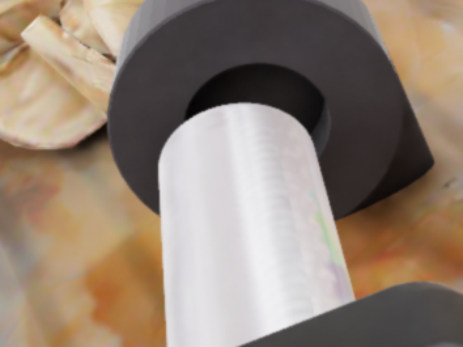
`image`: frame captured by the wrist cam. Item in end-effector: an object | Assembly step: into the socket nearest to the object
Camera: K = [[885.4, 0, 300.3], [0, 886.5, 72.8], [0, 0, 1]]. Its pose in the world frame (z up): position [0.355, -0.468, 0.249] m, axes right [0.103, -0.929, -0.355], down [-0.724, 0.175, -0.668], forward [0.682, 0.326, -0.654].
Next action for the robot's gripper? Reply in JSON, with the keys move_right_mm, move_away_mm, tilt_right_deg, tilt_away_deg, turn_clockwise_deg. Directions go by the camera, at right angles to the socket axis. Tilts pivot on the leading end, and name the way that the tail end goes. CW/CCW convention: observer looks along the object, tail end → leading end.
{"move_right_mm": 6.2, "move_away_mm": 5.3, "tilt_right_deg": -4, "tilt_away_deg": -8, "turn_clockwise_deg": 0}
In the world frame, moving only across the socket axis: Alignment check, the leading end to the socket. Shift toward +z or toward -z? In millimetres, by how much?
-z, 7.0 mm
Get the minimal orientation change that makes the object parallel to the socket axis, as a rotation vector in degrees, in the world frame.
[-3, 8, -1]
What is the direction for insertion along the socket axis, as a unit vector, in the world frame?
[0.93, 0.29, -0.22]
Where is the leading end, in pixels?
(237, 162)
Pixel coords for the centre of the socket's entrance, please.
(257, 128)
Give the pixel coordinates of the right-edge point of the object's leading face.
(314, 152)
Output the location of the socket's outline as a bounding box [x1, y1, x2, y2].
[183, 63, 330, 188]
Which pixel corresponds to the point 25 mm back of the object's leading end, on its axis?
(248, 232)
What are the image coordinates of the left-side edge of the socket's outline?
(183, 133)
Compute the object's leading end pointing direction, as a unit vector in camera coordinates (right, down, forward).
[-0.16, -0.59, 0.79]
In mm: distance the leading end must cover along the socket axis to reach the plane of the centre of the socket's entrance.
24.5 mm
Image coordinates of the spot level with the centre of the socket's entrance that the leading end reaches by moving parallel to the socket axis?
(234, 114)
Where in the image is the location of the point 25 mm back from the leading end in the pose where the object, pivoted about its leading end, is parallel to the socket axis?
(240, 222)
